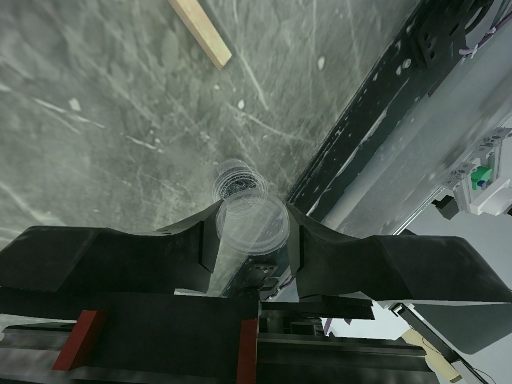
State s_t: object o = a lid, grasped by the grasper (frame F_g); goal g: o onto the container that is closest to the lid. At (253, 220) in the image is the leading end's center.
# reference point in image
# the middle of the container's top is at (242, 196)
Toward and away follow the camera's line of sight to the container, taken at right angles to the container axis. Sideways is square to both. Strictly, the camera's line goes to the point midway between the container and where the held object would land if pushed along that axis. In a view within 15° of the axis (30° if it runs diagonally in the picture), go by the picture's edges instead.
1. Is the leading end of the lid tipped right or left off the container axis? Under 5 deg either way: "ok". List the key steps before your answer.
Leading end at (253, 220)
10 mm back along its center line: (252, 228)
If it were straight, that would be at (257, 227)
The difference has a component of 4.5 px left
At about 1.28 px/mm, that's 4.5 / 1.28 = 3.5 mm
Its back end leans asin(3.5 / 10) = 20° that way, so its leading end points right
So: Right
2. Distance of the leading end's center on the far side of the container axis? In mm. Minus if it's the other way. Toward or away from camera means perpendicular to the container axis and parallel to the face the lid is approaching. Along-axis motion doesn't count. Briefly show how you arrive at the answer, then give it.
Leading end at (253, 220), container at (242, 196)
Gap along the axis ≈ 39.6 mm
Pushed straight on, it lands at (240, 196)
Its miss has a component of 0.6 px closer to the camera
Scale that way ≈ 0.78 px/mm
Offset = 0.6 / 0.78 = 0.8 mm
So: -0.8
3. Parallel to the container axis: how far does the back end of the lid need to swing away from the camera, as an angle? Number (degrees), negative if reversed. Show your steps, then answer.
Leading end at (253, 220)
10 mm back along its center line: (252, 228)
If it were straight, that would be at (257, 227)
The difference has a component of 1.6 px closer to the camera
At about 0.88 px/mm, that's 1.6 / 0.88 = 1.8 mm
Its back end leans asin(1.8 / 10) = 10° that way, so its leading end points farther from the camera
So: +10
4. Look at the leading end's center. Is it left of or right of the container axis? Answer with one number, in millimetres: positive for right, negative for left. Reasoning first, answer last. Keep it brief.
Leading end at (253, 220), container at (242, 196)
Gap along the axis ≈ 39.6 mm
Pushed straight on, it lands at (240, 196)
Its miss has a component of 1.8 px left
Scale that way ≈ 0.95 px/mm
Offset = 1.8 / 0.95 = 1.9 mm
So: -1.9
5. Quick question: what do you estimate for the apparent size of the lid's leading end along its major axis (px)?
70 px
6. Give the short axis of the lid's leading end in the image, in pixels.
56 px
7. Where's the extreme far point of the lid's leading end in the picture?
(264, 244)
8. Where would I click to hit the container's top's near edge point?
(232, 178)
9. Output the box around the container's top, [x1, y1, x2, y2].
[219, 175, 263, 215]
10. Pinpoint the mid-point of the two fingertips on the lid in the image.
(254, 199)
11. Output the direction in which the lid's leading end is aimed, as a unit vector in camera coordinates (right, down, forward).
[0.05, -0.47, 0.88]
